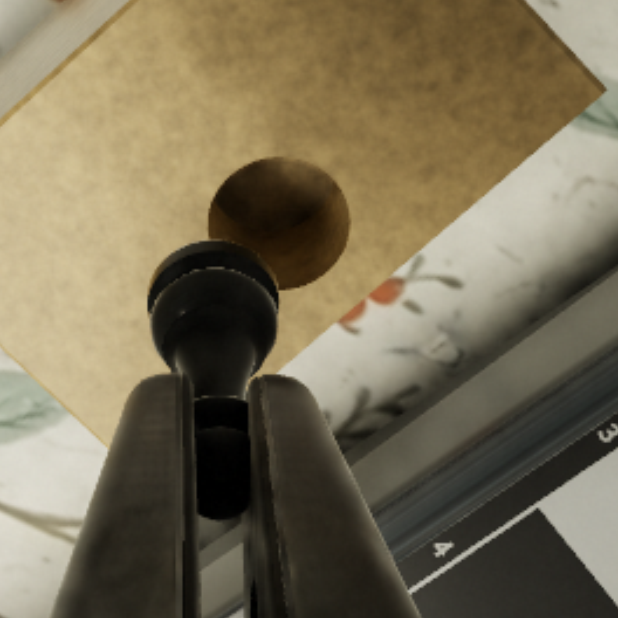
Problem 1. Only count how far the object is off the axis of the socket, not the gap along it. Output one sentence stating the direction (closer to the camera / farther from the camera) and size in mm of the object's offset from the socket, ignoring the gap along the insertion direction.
The object is 5.3 mm closer to the camera.
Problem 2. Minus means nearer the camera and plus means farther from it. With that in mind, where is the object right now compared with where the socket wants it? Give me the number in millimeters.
-5.3 mm
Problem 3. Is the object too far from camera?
No
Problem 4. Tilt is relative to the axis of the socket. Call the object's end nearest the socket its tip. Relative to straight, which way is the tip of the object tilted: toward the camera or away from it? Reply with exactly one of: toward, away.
toward
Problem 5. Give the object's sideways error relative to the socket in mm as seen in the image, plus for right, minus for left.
-7.4 mm
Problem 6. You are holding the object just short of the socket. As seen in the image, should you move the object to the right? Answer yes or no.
Yes
